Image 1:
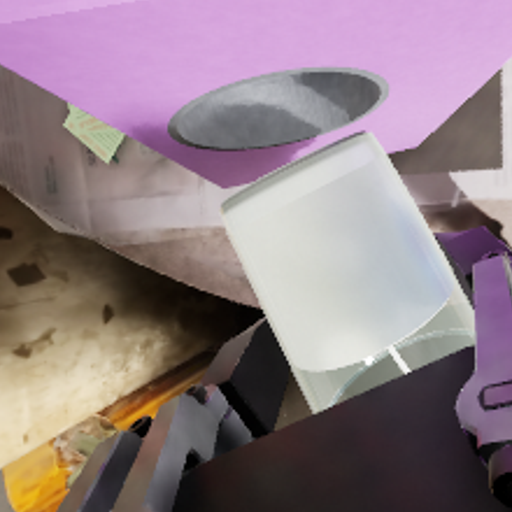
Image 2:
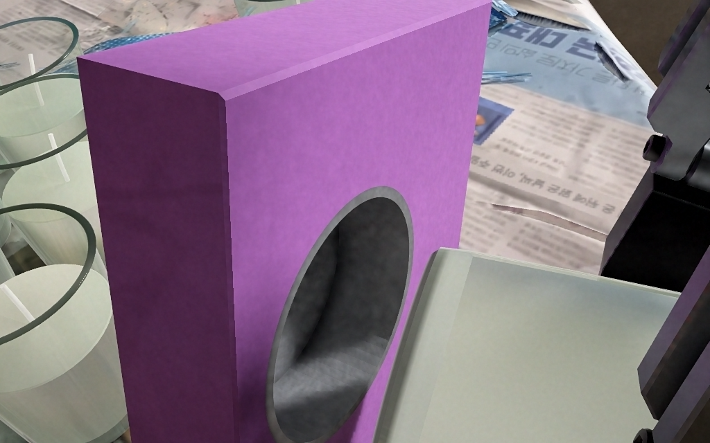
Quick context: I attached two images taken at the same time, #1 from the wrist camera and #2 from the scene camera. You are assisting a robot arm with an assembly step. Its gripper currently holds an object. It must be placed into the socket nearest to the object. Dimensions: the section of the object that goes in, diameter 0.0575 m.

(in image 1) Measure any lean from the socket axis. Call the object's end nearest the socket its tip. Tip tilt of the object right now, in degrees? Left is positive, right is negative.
+14.1°

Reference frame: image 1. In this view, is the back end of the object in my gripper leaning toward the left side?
No

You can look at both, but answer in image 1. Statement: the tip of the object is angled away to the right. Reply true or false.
false

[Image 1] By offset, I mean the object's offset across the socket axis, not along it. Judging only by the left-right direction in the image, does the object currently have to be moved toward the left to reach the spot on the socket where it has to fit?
No

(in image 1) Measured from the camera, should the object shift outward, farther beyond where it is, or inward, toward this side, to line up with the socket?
Inward

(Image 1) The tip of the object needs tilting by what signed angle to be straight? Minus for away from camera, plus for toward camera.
-6.5°

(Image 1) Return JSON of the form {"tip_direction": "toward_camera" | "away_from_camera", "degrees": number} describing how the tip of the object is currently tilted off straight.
{"tip_direction": "toward_camera", "degrees": 6.5}
